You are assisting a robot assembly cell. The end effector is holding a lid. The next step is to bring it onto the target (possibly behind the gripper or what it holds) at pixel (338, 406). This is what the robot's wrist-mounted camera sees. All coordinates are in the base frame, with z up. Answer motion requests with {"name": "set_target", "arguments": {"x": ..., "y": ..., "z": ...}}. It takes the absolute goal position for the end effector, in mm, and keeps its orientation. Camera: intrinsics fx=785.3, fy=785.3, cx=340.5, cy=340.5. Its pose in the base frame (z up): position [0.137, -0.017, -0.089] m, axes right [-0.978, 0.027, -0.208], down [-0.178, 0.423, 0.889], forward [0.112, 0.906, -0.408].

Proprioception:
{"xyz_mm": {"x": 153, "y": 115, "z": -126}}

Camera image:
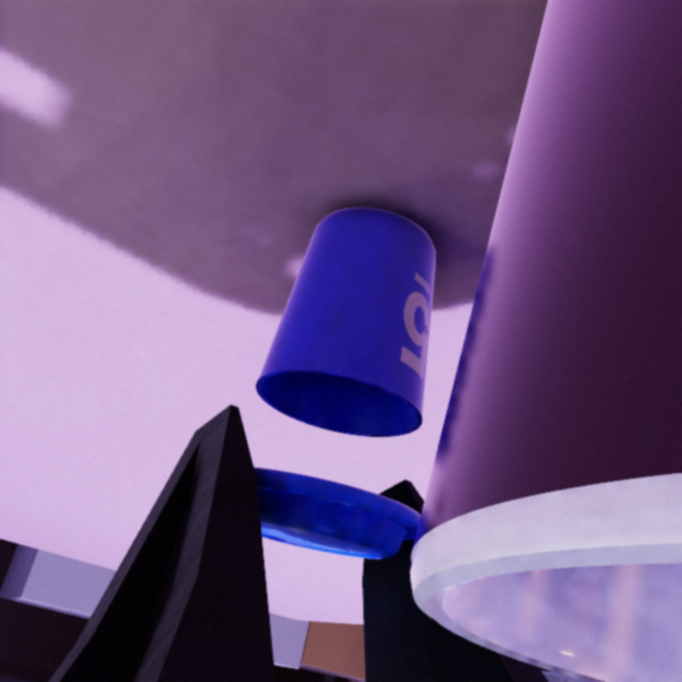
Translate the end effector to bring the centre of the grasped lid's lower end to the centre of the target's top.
{"name": "set_target", "arguments": {"x": 153, "y": 118, "z": -144}}

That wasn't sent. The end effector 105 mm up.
{"name": "set_target", "arguments": {"x": 153, "y": 115, "z": -21}}
